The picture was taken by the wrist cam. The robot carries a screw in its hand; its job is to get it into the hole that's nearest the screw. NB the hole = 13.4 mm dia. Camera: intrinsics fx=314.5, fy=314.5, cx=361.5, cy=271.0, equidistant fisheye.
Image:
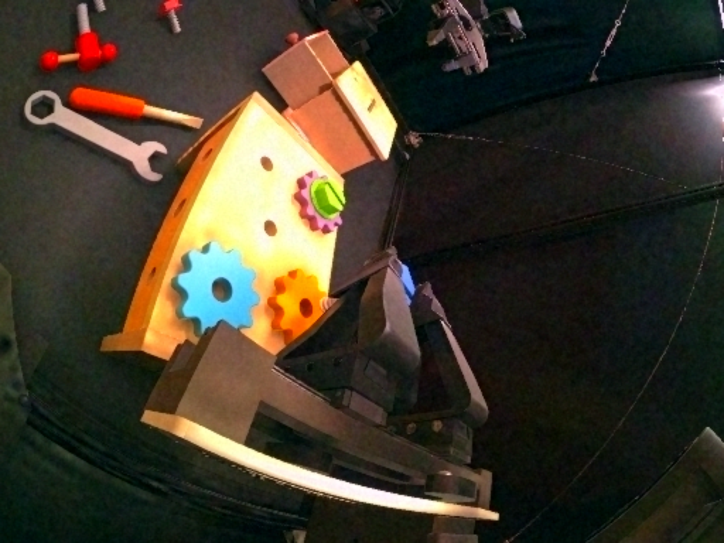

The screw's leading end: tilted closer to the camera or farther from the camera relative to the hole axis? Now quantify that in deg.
Farther, 8°
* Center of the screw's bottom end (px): (324,305)
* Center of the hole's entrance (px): (306,308)
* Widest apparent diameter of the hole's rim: 20 px
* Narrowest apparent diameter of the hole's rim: 13 px
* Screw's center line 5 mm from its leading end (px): (330,303)
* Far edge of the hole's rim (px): (312,306)
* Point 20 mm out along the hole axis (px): (329,303)
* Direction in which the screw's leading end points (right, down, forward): [-0.74, 0.27, 0.61]
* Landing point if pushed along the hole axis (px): (306,308)
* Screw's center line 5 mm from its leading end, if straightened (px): (330,303)
